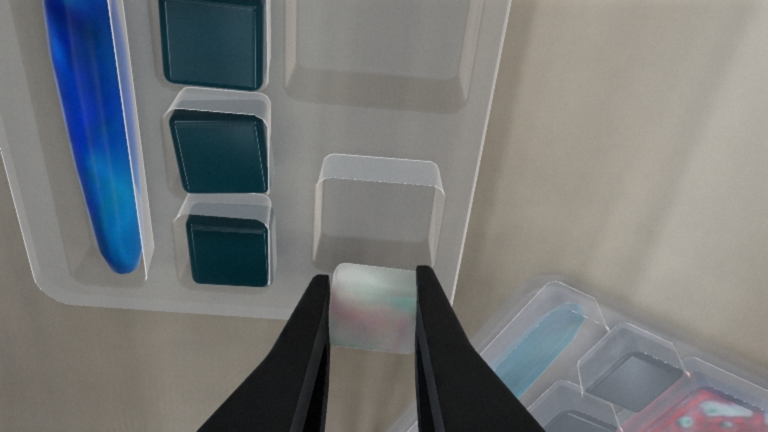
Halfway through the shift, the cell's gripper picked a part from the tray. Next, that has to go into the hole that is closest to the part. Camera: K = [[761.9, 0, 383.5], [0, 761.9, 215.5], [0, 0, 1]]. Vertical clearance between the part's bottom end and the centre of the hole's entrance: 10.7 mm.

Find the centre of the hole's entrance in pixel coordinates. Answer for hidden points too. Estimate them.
(376, 230)
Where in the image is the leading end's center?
(376, 293)
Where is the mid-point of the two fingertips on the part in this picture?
(372, 287)
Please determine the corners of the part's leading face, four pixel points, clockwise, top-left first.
(336, 257), (428, 268), (414, 327), (327, 317)
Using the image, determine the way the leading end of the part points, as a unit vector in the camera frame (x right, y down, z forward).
[0.01, -0.61, 0.79]
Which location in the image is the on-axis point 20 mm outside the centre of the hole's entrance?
(375, 290)
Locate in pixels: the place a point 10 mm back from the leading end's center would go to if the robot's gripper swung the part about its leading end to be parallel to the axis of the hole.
(375, 325)
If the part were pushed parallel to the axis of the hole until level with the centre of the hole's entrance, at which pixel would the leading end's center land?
(377, 262)
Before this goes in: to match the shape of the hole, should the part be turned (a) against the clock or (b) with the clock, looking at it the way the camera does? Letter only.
a
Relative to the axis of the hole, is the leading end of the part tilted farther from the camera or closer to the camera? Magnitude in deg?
0°
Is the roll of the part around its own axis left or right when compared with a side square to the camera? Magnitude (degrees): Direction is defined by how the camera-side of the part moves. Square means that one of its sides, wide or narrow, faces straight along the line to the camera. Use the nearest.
Right, 8°
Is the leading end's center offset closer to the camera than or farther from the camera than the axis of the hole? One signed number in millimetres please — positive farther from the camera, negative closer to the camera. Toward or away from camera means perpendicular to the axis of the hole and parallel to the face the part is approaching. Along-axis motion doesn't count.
9.7
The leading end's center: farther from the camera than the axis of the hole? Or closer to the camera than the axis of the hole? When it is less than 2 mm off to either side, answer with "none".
Farther
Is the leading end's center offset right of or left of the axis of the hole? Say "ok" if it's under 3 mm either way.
ok
